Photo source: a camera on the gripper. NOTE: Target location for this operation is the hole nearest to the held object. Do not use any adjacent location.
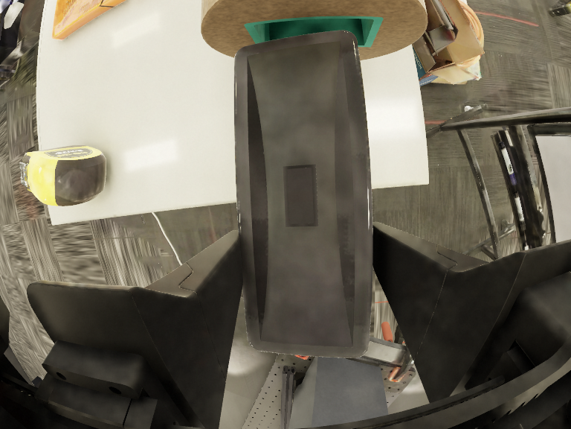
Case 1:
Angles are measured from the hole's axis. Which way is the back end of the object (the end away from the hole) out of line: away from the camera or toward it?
Toward it

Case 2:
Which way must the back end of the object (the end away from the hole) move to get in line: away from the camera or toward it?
Away from the camera

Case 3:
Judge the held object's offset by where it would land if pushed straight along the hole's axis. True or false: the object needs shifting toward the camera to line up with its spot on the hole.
False

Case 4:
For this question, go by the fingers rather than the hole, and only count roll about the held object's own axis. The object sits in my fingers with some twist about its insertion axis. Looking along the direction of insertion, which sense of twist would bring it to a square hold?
Clockwise

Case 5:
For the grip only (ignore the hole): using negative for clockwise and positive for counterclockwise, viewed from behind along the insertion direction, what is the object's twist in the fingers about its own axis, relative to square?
17°

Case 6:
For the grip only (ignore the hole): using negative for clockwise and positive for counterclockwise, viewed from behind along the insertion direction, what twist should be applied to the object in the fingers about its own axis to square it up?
-17°

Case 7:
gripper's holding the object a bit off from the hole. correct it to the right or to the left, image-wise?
to the right

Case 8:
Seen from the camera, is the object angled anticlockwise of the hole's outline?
Yes
